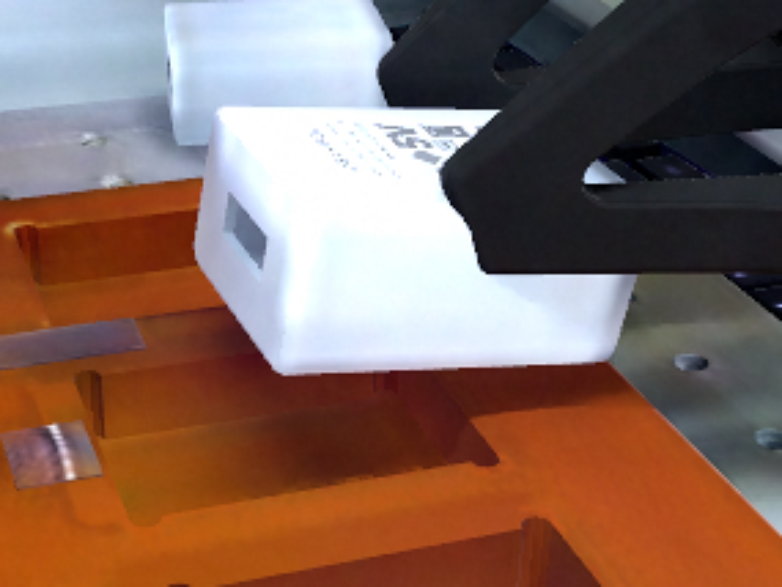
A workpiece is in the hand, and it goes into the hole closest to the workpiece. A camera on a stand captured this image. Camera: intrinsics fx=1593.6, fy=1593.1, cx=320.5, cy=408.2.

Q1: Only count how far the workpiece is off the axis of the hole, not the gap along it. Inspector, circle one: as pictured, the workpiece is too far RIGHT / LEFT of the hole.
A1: Right
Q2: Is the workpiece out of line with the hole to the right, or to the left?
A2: right
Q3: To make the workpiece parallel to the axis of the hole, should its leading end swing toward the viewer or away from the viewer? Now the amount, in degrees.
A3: 1° away
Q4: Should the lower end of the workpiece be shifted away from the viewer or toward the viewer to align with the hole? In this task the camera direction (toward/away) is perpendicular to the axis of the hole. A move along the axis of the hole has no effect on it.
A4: toward
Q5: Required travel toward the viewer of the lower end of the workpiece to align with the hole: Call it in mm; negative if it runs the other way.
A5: 8.0
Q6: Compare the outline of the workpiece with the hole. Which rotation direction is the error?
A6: Counterclockwise
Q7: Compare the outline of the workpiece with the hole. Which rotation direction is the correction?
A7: Clockwise
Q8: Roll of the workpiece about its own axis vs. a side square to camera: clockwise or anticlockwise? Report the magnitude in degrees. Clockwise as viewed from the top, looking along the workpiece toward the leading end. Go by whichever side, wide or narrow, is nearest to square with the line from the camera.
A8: 31° anticlockwise
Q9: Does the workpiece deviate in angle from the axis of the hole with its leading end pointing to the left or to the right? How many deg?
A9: 10° left
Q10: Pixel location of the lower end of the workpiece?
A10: (394, 313)
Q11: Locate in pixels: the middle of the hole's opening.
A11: (278, 417)
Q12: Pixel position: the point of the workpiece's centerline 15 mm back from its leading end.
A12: (418, 207)
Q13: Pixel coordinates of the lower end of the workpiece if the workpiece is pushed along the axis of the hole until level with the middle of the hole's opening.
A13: (391, 388)
